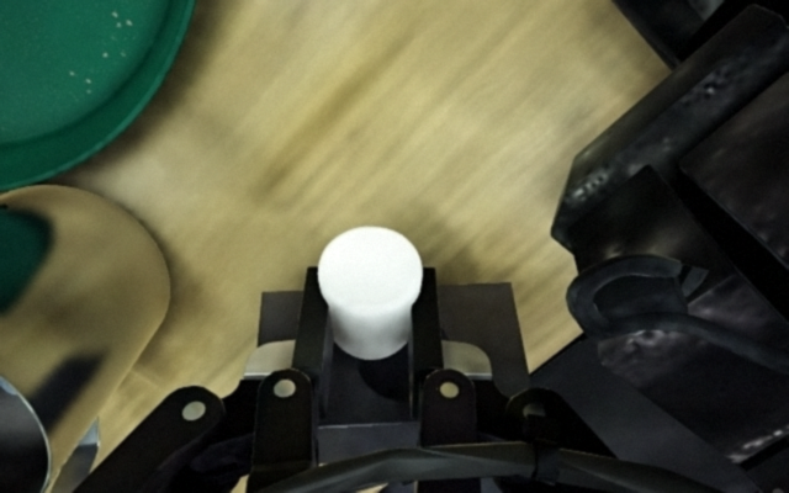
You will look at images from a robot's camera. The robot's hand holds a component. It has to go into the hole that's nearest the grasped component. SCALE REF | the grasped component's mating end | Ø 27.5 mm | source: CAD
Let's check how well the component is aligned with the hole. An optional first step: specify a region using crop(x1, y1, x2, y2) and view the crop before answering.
crop(210, 180, 490, 460)
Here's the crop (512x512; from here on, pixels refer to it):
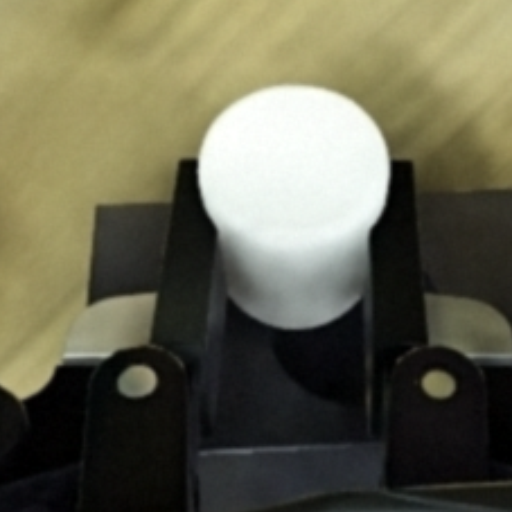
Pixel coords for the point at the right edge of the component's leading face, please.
(374, 260)
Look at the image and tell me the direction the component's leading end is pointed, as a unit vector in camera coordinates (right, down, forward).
[-0.02, 0.57, 0.82]
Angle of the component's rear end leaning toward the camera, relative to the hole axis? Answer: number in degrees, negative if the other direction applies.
0
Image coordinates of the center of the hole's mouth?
(355, 317)
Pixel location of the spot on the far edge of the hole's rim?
(354, 238)
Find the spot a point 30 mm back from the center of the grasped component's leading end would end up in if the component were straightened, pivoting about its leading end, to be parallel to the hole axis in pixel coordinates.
(292, 164)
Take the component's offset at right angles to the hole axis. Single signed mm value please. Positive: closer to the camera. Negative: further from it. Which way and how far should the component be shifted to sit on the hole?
8.6
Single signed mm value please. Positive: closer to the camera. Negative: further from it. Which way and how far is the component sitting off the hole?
-8.6
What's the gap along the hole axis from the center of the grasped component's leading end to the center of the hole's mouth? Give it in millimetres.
4.3 mm
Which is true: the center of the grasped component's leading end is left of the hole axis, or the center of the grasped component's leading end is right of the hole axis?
left
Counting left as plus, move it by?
-10.0 mm
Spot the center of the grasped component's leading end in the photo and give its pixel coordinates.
(296, 259)
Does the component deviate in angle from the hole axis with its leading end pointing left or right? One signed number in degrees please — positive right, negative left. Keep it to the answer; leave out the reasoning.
0
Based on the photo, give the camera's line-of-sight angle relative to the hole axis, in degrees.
24°
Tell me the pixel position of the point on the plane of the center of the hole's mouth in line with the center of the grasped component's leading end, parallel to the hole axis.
(296, 270)
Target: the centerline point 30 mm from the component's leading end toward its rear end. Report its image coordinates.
(294, 165)
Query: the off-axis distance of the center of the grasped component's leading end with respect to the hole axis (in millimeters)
13.2 mm
